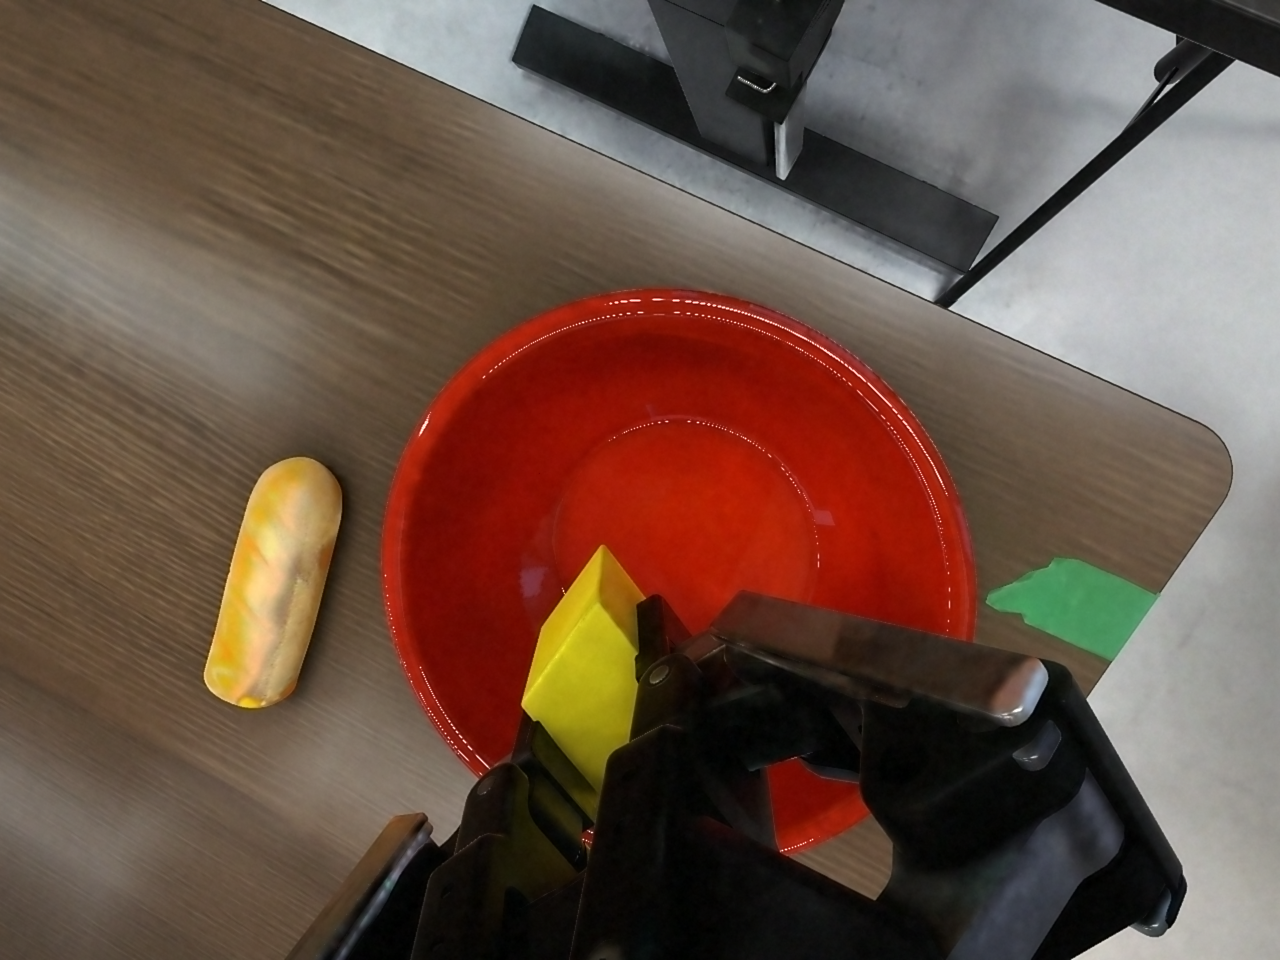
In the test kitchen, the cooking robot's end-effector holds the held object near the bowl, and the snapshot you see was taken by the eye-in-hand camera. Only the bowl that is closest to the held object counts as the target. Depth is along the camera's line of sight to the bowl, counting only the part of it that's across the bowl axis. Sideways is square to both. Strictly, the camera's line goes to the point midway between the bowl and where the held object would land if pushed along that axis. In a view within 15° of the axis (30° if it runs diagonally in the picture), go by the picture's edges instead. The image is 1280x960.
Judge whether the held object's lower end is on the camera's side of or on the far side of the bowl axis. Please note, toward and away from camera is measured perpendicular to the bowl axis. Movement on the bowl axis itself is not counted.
far side

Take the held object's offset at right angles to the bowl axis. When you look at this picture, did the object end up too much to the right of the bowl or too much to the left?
left

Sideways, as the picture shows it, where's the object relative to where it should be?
Too far left

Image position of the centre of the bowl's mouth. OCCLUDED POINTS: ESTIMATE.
(651, 601)

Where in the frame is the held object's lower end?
(617, 643)

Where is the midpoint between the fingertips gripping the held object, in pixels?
(618, 662)

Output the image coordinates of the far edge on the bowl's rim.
(529, 804)

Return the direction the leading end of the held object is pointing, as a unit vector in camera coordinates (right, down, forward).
[-0.01, -0.24, 0.97]

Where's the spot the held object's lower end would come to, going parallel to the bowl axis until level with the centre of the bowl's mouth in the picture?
(623, 633)

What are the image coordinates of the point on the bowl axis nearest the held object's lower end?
(646, 609)
